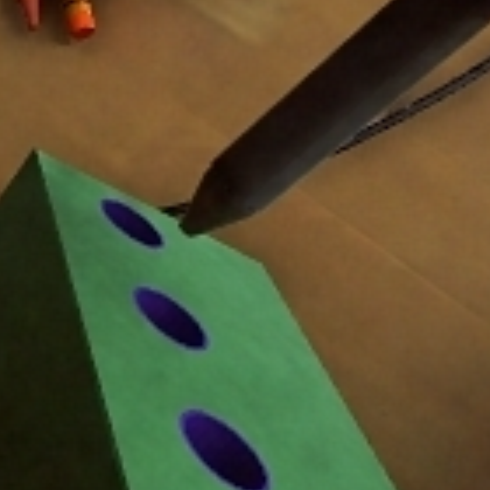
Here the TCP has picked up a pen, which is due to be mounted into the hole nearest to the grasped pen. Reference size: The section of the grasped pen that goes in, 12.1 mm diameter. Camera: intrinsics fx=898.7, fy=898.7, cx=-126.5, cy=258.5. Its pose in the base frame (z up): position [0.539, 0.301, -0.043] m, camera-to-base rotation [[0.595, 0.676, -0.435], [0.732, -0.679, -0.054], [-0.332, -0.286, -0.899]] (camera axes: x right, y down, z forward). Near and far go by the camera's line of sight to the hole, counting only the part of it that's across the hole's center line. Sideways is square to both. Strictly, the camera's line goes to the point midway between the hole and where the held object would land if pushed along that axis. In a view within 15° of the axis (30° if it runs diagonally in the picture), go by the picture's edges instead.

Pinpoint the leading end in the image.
(183, 232)
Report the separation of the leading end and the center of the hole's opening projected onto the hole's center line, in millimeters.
15.9
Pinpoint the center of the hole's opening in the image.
(170, 318)
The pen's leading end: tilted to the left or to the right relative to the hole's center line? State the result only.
left
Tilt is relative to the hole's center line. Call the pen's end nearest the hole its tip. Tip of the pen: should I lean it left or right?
Right.
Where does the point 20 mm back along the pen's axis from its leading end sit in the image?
(272, 155)
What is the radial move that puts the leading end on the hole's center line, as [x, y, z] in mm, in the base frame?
[7.2, 3.0, -5.2]
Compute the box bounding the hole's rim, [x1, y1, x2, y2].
[137, 290, 204, 347]
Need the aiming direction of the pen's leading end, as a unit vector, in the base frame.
[-0.14, -0.88, -0.46]
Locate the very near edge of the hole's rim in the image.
(161, 330)
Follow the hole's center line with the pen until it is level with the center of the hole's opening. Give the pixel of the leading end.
(129, 295)
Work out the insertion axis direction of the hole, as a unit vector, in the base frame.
[0.00, -0.86, -0.51]
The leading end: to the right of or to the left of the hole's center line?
left
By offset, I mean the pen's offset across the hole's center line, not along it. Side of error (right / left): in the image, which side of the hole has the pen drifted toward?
Left
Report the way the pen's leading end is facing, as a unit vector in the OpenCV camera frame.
[-0.57, 0.63, 0.52]
